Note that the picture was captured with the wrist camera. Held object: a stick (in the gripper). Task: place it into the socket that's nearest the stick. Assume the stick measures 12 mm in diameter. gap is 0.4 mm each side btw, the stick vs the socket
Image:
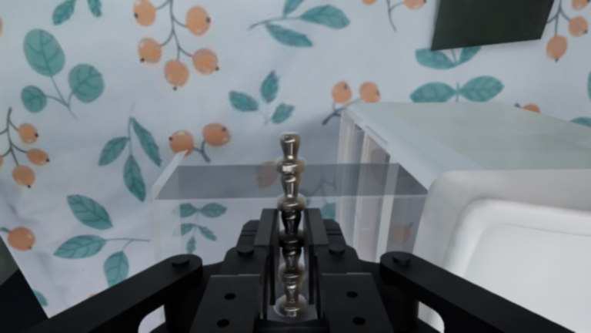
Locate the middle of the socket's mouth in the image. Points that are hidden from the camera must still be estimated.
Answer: [289, 305]

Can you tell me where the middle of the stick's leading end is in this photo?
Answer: [292, 310]

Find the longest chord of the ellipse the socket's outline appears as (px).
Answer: 28 px

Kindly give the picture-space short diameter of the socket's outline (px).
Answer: 19 px

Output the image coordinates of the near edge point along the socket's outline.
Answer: [289, 315]

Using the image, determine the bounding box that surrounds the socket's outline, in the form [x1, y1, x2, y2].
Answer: [275, 296, 303, 315]

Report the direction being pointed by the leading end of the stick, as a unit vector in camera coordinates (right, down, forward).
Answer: [0.01, 0.97, 0.24]

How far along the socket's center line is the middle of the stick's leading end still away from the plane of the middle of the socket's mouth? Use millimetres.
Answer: 1.8 mm

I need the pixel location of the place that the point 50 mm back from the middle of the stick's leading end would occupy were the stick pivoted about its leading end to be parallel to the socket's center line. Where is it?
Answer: [291, 206]

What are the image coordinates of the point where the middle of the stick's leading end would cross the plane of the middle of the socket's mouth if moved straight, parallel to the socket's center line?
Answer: [292, 314]

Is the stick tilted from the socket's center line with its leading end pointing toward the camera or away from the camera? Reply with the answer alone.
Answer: Toward

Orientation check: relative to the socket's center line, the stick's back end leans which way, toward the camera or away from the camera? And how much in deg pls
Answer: Away, 4.9 degrees

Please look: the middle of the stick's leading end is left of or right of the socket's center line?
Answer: Right

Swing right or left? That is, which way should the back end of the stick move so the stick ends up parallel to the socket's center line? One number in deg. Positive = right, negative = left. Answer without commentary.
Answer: 0.1

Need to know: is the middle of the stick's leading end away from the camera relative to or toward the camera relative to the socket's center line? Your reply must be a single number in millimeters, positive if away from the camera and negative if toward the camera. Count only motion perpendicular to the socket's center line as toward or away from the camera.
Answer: -5.2
